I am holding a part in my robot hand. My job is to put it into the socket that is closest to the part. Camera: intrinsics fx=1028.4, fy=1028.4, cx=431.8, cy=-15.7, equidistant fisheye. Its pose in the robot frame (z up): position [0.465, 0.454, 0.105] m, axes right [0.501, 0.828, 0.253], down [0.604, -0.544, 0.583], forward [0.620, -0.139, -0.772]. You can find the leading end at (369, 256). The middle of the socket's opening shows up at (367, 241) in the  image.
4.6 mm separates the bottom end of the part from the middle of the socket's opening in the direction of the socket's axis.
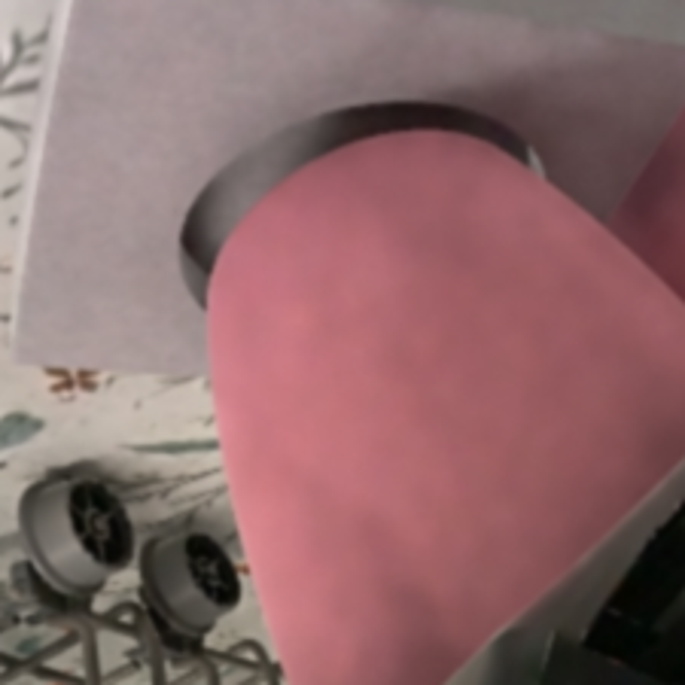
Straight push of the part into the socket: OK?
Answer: No. Swing the part's back end 10 degrees left and 3 degrees away from the camera, pivoting on its leading end. Shift the part 2 mm away from the camera. Then push it straight in.

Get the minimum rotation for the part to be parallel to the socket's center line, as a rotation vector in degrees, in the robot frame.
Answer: [10, -2, 0]

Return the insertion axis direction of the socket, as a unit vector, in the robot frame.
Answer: [0.00, 0.00, -1.00]
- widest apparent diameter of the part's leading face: 328 px
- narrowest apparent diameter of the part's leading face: 209 px
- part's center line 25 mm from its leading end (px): (429, 364)
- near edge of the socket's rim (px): (332, 111)
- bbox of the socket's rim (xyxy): [178, 102, 546, 348]
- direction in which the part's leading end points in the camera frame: [-0.41, -0.50, 0.77]
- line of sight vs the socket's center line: 52 degrees
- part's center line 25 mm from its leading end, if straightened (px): (404, 377)
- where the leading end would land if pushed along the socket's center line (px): (364, 235)
